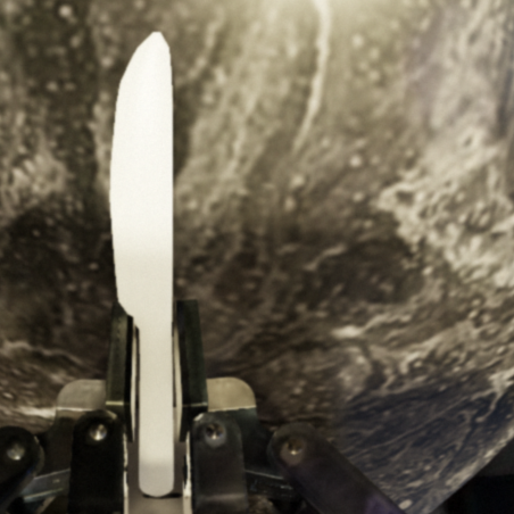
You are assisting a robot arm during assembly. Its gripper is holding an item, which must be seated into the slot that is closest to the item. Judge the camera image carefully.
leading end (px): (156, 495)
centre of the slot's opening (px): (162, 496)
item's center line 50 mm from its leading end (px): (152, 404)
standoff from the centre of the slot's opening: 0.8 mm
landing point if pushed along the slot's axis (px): (156, 495)
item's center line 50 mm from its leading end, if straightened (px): (143, 426)

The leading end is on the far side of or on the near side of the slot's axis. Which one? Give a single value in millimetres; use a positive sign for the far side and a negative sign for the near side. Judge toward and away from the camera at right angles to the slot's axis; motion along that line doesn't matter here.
0.5

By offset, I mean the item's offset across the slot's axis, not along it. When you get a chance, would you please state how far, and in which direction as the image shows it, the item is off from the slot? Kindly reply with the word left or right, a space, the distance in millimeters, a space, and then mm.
left 2.1 mm

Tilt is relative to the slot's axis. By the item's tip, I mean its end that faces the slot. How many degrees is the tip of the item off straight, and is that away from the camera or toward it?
10.3°, toward the camera

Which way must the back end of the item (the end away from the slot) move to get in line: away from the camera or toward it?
Toward it
